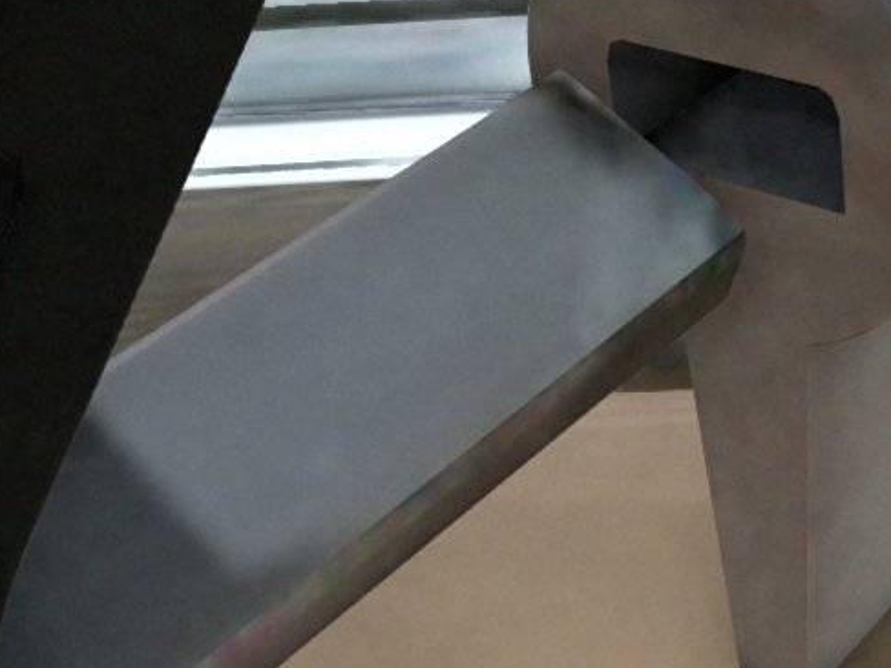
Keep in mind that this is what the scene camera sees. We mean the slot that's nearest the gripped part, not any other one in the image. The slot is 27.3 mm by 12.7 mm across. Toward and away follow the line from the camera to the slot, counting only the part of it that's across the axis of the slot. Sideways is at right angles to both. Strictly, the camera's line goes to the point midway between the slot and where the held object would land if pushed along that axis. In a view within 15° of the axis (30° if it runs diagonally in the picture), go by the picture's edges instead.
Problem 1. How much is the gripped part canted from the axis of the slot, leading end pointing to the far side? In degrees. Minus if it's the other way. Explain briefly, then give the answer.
If it were straight, the gripped part would be seen about 48° from end-on
It's seen about 55° from end-on
Its rear end leans 55 - 48 = 7° to the far side, so its leading end points to the near side
So: -7
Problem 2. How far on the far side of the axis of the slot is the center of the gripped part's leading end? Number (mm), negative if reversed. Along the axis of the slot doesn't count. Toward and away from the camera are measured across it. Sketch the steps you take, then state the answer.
Leading end at [642, 179], slot at [722, 123]
Gap along the axis ≈ 12.2 mm
Pushed straight in, it lands at [720, 125]
Its miss has a component of 3.3 px to the far side
Scale that way ≈ 7.39 px/mm
Offset = 3.3 / 7.39 = 0.4 mm
So: 0.4
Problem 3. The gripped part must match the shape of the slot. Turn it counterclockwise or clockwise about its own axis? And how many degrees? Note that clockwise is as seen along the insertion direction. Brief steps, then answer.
Across its leading end, its midline runs from [546, 98] to [742, 263]
Matched to the slot, that would run from [547, 145] to [746, 216]
So it's rolled about 27° clockwise
So: 27° counterclockwise
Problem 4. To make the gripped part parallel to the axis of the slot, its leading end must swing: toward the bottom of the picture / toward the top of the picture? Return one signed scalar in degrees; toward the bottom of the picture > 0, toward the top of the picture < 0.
1
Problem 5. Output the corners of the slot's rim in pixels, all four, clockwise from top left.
[603, 35], [840, 92], [845, 214], [618, 151]
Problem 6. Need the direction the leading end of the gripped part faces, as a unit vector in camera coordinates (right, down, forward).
[0.60, -0.54, 0.59]
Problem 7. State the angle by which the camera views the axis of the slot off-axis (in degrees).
45
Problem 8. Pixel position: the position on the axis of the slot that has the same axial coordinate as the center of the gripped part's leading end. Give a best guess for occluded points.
[645, 177]
